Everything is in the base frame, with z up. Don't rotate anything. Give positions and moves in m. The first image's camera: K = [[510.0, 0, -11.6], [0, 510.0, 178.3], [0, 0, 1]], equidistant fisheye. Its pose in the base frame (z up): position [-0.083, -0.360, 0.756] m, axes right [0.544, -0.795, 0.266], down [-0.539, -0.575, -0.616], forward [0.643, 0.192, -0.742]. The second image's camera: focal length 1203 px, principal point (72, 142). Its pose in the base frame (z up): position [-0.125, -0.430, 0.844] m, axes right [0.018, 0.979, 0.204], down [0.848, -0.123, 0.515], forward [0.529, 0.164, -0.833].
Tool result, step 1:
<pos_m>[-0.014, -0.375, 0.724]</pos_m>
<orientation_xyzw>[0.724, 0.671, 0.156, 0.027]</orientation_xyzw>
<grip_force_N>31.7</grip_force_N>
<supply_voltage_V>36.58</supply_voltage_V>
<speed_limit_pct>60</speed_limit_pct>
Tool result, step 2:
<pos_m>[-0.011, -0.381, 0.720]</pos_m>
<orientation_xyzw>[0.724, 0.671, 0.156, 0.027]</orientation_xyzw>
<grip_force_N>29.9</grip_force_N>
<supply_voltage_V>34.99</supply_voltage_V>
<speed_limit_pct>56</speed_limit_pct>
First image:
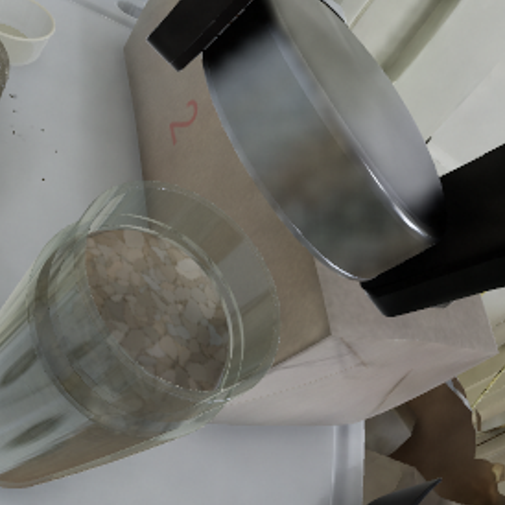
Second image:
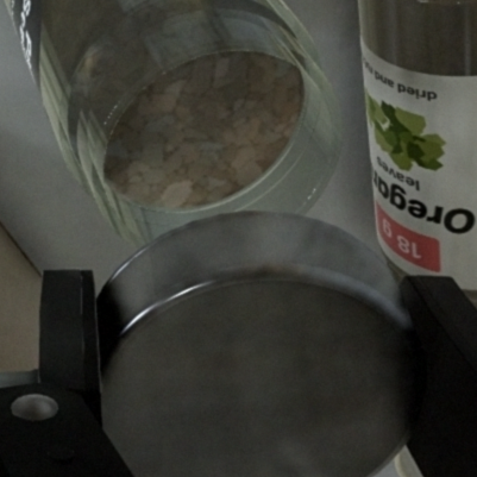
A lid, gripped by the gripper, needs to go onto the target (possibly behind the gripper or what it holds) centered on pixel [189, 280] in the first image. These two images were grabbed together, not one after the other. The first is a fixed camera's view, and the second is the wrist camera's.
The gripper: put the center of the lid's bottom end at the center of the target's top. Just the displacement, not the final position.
[-0.016, 0.003, -0.022]
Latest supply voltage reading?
34.99 V
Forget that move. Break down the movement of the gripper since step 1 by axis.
[0.003, -0.006, -0.004]
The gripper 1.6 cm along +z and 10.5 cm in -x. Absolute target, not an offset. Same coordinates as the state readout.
[-0.116, -0.381, 0.736]
